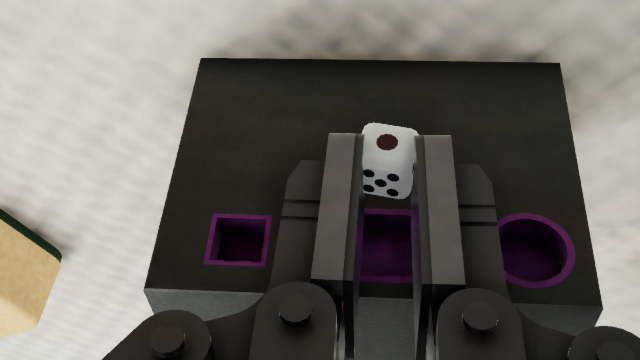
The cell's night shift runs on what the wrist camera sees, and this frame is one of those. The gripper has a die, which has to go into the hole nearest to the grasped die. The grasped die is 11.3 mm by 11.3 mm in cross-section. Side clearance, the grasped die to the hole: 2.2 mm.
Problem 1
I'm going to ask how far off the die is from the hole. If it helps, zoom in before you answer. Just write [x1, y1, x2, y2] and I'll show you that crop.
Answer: [240, 80, 480, 320]
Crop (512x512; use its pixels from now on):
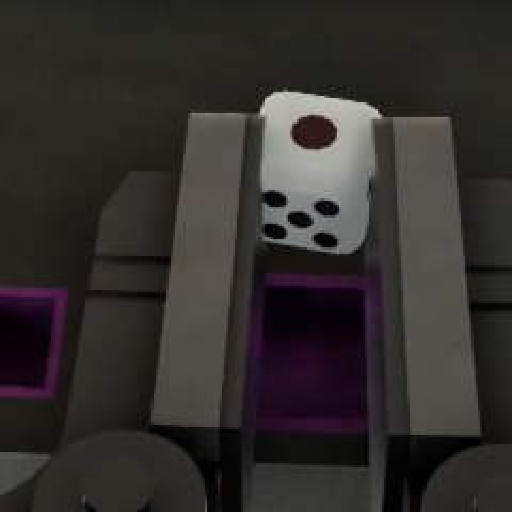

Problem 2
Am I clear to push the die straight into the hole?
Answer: Not yet. Roll the die 11 deg counterclockwise, as seen from its tail end. Shift the die 5.4 mm toward the camera. Then guide it straight in.

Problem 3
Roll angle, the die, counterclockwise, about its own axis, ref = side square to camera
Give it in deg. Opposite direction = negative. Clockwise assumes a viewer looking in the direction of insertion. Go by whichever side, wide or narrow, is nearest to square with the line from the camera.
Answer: -11

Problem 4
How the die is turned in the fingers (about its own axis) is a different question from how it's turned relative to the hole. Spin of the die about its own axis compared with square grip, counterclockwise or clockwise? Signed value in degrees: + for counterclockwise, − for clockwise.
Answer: -11

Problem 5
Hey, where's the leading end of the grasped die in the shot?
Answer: (312, 210)

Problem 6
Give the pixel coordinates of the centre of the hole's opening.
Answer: (302, 350)

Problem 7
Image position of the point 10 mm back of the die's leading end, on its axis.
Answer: (313, 141)

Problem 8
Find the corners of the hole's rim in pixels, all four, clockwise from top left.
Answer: (227, 284), (380, 288), (381, 420), (219, 414)

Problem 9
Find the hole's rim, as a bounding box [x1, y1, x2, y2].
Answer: [219, 284, 381, 420]

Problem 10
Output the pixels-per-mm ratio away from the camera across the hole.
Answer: 8.4

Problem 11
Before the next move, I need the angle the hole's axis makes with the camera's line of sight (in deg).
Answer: 34

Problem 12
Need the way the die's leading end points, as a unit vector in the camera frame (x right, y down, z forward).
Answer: [0.05, 0.61, 0.79]

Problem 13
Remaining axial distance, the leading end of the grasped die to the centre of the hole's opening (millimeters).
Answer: 15.6 mm

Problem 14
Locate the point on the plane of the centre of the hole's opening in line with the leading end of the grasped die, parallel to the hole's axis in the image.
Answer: (308, 306)
